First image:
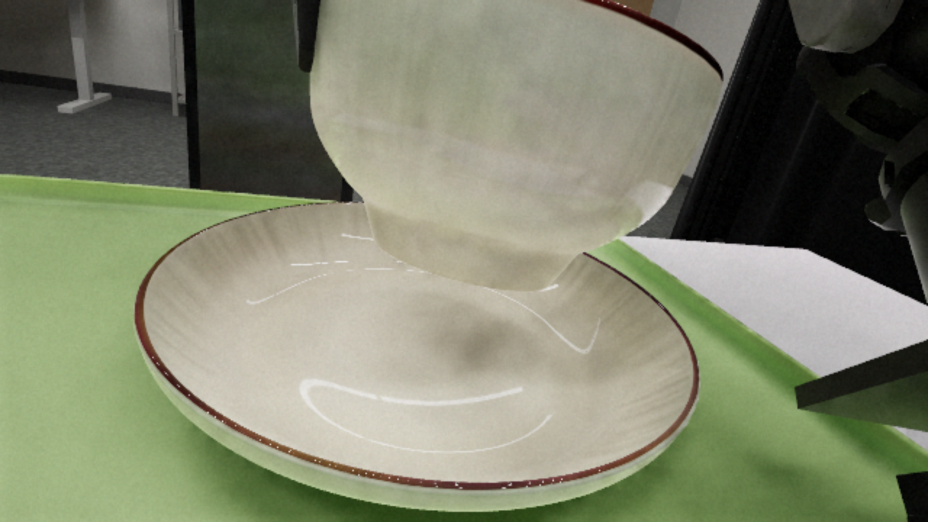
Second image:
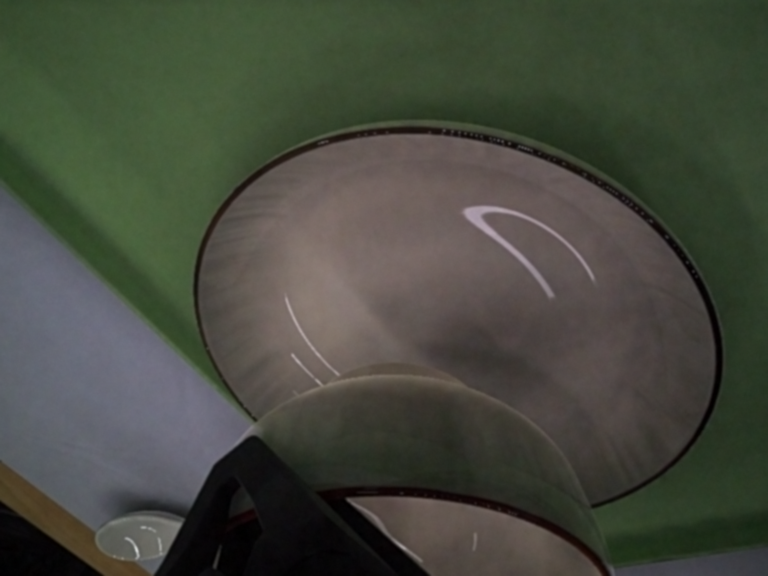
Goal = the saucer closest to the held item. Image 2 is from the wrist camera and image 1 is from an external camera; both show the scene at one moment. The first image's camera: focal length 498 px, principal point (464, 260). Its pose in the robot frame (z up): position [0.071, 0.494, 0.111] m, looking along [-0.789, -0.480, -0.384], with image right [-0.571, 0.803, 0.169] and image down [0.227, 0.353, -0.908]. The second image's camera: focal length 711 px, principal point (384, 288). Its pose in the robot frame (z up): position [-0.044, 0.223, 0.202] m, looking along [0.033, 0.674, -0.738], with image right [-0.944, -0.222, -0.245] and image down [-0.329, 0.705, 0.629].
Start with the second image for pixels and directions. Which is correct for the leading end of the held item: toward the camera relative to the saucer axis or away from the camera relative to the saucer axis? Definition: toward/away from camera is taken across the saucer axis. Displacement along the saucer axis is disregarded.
Away
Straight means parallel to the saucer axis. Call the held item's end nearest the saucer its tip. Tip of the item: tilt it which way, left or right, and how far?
10° to the right
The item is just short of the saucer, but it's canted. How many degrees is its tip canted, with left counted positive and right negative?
+10°
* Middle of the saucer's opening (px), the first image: (435, 282)
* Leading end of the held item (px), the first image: (462, 259)
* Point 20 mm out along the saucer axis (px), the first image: (444, 230)
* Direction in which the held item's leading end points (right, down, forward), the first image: [-0.24, 0.95, 0.22]
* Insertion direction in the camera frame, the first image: [-0.17, 0.91, 0.38]
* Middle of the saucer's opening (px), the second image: (436, 367)
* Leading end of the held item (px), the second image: (398, 418)
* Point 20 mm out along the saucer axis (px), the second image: (424, 411)
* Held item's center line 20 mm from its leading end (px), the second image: (395, 468)
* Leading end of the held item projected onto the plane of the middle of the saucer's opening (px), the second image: (408, 384)
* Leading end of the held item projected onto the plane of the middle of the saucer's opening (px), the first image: (454, 303)
